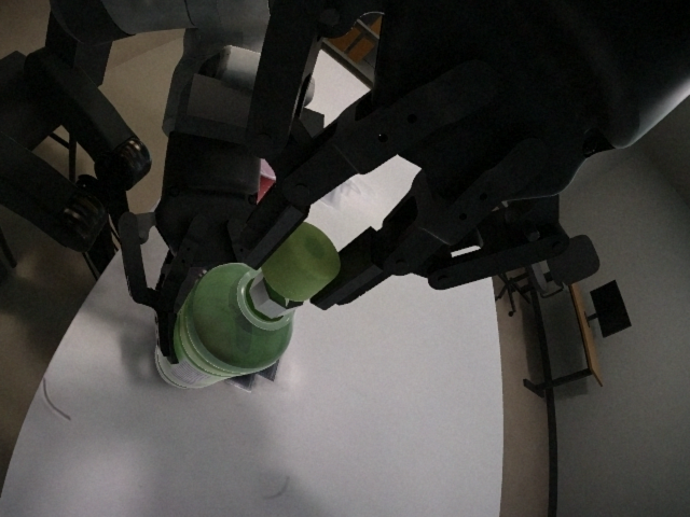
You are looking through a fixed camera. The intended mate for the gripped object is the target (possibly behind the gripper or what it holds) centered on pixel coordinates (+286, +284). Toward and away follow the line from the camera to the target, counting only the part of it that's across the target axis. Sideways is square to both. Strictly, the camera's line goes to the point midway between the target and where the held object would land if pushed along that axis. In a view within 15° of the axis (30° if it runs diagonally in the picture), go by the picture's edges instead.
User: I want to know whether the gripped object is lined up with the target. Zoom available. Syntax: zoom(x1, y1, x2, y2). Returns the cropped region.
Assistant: zoom(210, 220, 320, 330)
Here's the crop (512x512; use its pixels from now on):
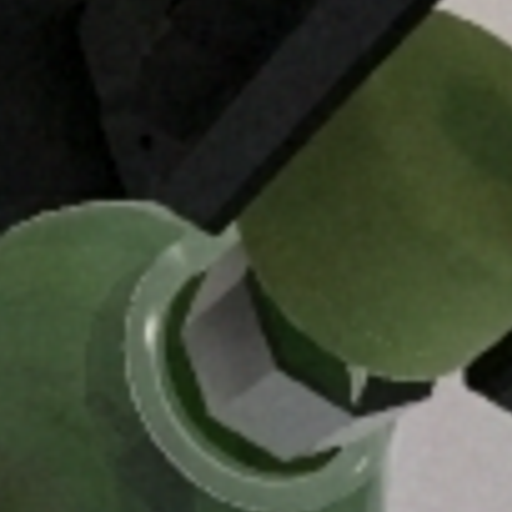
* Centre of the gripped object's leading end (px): (368, 240)
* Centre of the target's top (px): (353, 301)
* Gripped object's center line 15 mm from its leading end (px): (465, 150)
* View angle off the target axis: 38°
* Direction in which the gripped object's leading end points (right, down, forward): [-0.66, 0.54, 0.52]
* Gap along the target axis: 9.1 mm
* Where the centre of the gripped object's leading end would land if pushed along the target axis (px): (320, 277)
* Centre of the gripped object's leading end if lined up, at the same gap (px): (402, 266)
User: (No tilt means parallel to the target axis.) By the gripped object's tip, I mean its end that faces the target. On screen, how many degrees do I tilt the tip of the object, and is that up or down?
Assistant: 4°, up
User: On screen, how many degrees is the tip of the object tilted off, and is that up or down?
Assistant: 4°, down
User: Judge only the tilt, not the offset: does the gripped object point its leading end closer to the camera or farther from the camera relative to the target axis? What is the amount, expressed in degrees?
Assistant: Closer, 9°
